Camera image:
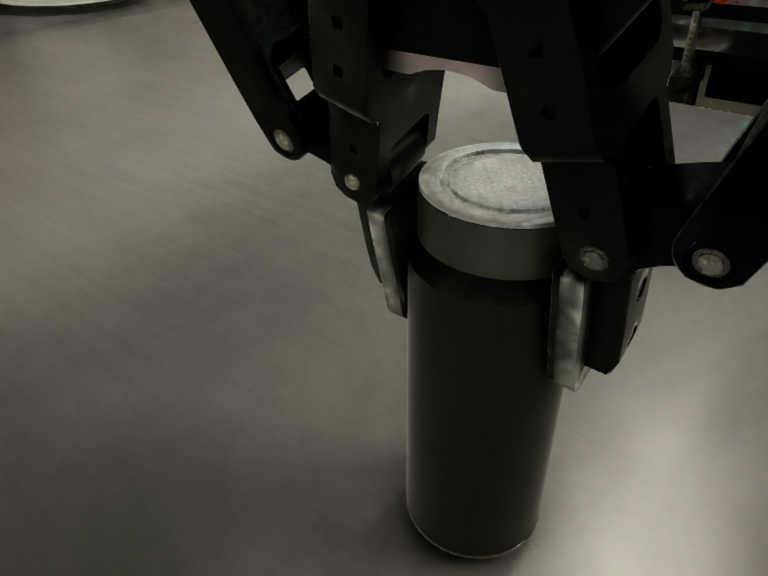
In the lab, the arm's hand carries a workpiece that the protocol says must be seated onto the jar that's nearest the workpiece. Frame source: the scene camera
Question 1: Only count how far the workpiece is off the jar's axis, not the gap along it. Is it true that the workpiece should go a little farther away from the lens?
No

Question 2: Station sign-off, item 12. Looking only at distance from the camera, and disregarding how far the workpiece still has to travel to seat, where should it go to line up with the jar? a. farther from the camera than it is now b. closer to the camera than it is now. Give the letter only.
b

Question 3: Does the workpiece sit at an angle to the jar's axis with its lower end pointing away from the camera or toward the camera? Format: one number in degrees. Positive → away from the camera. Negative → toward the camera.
1

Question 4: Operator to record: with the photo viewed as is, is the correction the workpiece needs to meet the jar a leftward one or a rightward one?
Leftward

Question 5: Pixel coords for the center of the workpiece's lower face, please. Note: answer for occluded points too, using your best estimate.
(506, 230)

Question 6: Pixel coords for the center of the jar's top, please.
(496, 253)

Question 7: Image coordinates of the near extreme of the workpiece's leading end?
(502, 279)

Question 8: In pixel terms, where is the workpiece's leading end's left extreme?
(418, 223)

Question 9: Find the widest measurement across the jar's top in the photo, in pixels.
180 px

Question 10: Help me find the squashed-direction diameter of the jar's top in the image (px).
93 px

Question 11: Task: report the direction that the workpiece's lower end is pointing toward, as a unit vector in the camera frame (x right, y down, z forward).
[0.02, 0.82, 0.57]

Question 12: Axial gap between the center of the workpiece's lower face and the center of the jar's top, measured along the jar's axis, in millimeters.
4.5 mm

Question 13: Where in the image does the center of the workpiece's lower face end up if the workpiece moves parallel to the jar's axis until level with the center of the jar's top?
(504, 247)
